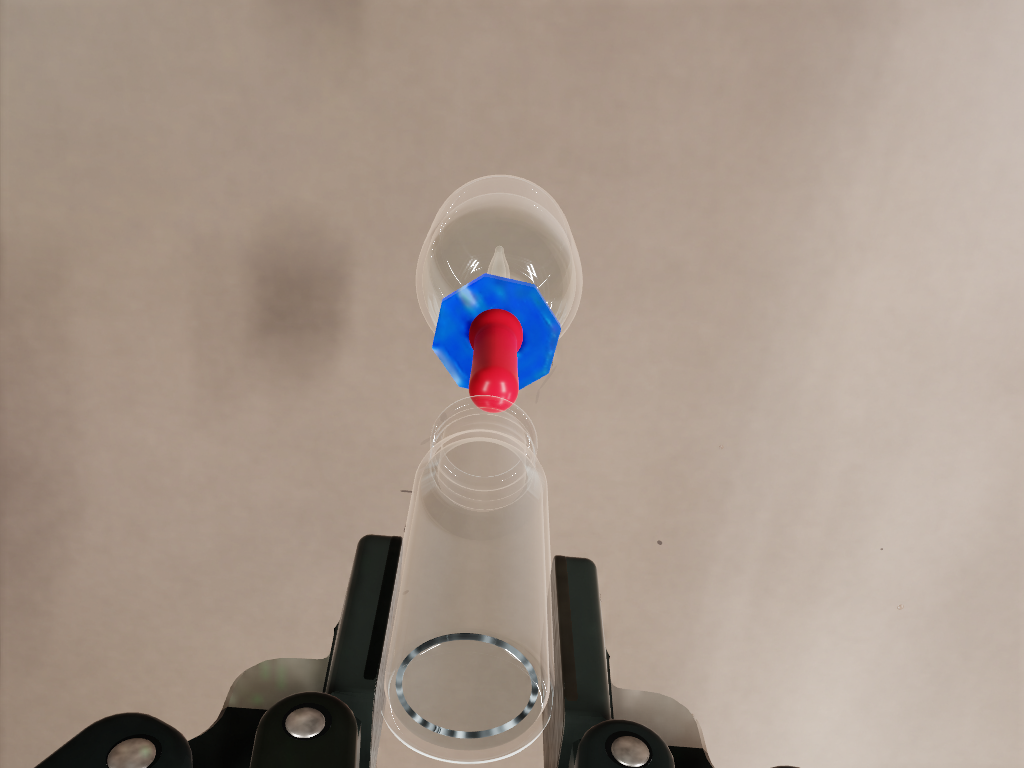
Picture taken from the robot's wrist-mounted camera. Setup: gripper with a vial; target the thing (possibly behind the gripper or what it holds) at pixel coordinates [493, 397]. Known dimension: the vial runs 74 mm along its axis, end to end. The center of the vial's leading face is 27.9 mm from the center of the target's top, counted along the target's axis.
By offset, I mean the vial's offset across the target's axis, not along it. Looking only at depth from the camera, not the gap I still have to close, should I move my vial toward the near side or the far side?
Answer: Toward the far side.
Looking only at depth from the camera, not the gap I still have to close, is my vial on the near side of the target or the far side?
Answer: It's on the near side.
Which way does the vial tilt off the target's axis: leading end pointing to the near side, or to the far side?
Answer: Near side
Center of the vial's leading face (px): (484, 439)
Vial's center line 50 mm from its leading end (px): (473, 594)
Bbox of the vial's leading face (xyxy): [431, 393, 537, 484]
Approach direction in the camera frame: [0.00, -0.42, 0.91]
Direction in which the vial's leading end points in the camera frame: [0.01, -0.47, 0.88]
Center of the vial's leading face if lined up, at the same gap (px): (490, 451)
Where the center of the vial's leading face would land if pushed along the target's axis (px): (487, 386)
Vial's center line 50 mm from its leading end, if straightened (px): (475, 581)
